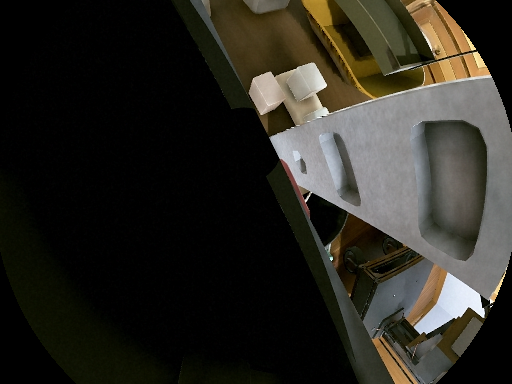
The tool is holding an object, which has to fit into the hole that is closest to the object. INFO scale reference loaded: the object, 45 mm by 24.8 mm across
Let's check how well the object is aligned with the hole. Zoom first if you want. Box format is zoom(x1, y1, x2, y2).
zoom(240, 90, 380, 230)
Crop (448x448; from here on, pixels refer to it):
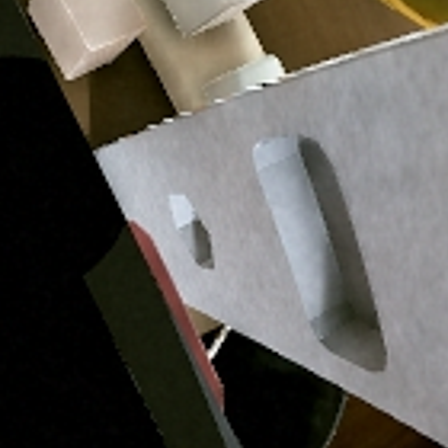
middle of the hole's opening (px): x=320, y=255
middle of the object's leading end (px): x=179, y=310
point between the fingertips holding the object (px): x=13, y=384
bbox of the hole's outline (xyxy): [252, 134, 385, 372]
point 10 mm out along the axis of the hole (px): x=280, y=276
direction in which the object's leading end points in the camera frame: [0.88, -0.47, 0.01]
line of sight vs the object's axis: 77.7°

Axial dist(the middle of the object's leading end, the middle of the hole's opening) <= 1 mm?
no
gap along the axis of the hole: 29 mm
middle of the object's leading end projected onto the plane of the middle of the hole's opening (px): x=293, y=251

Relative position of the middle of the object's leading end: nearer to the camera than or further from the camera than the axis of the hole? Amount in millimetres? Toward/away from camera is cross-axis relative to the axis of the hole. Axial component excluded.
further, 11 mm

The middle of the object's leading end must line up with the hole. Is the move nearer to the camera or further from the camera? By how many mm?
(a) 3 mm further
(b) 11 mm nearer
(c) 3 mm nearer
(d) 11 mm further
b

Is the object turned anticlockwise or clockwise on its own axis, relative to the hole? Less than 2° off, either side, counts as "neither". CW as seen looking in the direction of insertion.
anticlockwise

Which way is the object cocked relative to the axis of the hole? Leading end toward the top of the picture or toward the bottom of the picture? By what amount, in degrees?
up, 1.6°

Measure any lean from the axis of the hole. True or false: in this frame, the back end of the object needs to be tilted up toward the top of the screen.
True
